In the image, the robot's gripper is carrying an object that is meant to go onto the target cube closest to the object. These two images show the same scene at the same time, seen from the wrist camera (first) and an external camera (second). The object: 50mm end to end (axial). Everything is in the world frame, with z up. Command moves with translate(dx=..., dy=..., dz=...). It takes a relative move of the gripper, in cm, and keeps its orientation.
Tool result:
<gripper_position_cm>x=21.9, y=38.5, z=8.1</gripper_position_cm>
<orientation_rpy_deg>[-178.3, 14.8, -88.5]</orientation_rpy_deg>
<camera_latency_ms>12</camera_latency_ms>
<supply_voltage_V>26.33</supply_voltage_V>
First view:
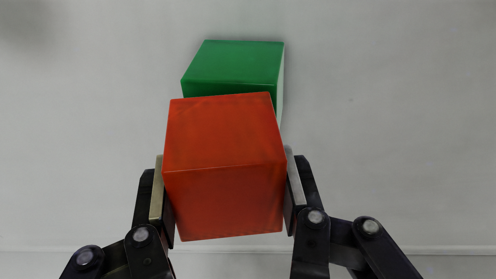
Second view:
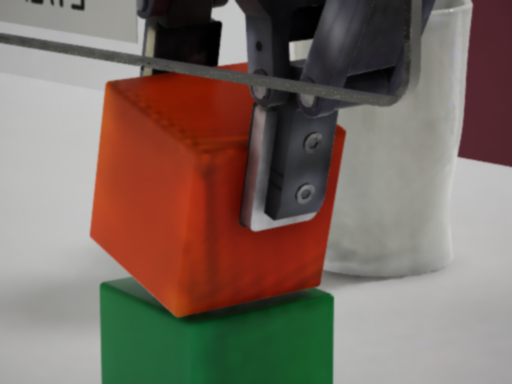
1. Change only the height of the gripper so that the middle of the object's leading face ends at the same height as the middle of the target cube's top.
translate(dx=0.0, dy=0.0, dz=-0.7)
